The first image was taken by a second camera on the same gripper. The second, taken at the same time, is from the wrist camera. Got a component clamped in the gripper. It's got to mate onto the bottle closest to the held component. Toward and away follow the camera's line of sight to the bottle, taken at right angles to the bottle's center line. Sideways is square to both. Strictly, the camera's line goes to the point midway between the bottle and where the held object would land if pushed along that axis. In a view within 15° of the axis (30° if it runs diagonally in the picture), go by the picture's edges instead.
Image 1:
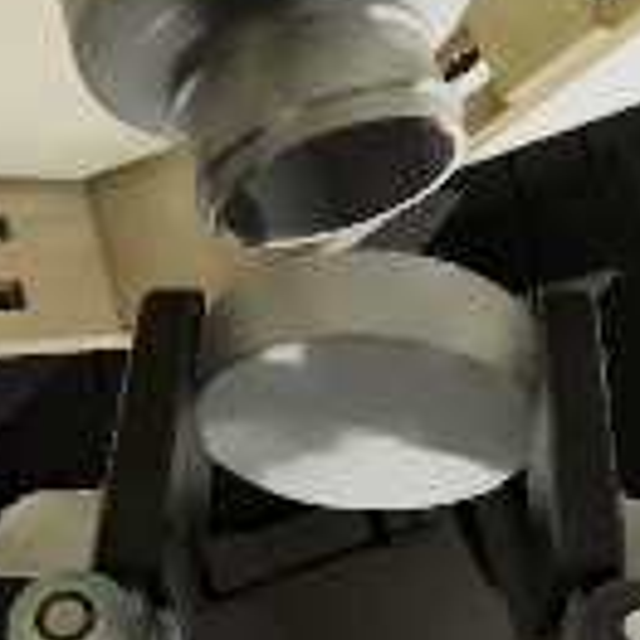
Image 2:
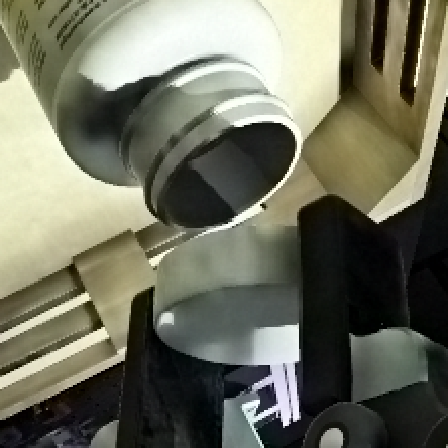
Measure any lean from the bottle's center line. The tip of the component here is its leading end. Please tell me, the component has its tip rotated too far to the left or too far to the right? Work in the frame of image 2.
Too far to the right.
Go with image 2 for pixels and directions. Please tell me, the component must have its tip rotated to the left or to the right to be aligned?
To the left.
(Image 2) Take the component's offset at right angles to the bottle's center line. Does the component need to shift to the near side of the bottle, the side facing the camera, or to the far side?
far
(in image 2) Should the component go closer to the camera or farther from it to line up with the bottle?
Farther
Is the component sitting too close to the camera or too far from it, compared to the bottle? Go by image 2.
Too close
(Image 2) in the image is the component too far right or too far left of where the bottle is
too far left
